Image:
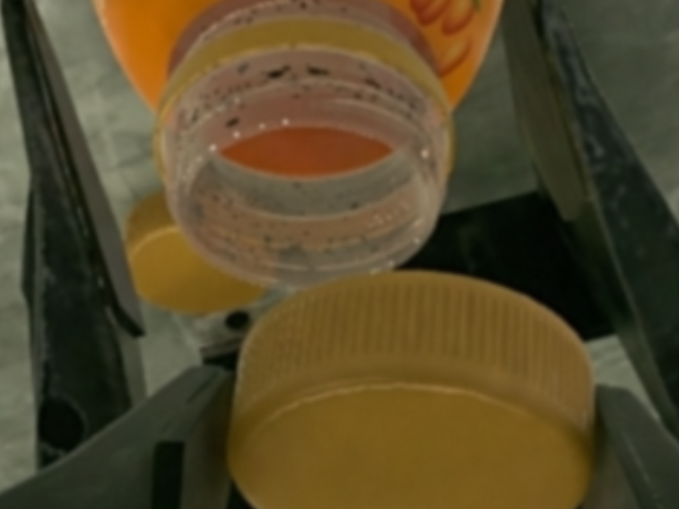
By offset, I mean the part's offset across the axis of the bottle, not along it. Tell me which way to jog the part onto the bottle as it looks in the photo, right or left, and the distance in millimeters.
Left, 11.9 millimeters
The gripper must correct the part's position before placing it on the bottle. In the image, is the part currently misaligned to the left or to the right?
To the right
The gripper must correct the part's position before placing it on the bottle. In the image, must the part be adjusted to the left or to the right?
To the left
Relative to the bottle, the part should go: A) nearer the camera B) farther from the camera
B
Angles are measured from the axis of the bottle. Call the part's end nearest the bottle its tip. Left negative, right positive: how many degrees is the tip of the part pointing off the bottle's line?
8°
